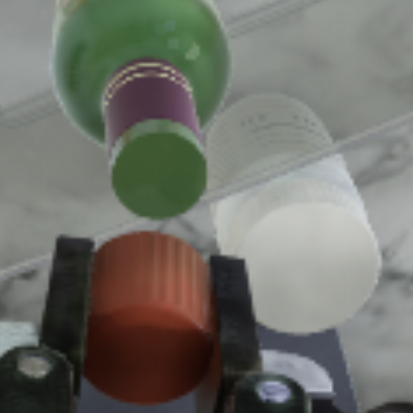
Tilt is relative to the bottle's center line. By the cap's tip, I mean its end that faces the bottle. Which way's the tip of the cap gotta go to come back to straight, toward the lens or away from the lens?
Away

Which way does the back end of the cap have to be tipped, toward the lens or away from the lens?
Toward the lens

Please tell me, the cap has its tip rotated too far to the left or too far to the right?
Too far to the right.

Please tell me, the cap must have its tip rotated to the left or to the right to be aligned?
To the left.

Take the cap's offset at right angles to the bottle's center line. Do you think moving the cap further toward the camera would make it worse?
No

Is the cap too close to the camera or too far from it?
Too far

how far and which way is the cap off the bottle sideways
6 mm left
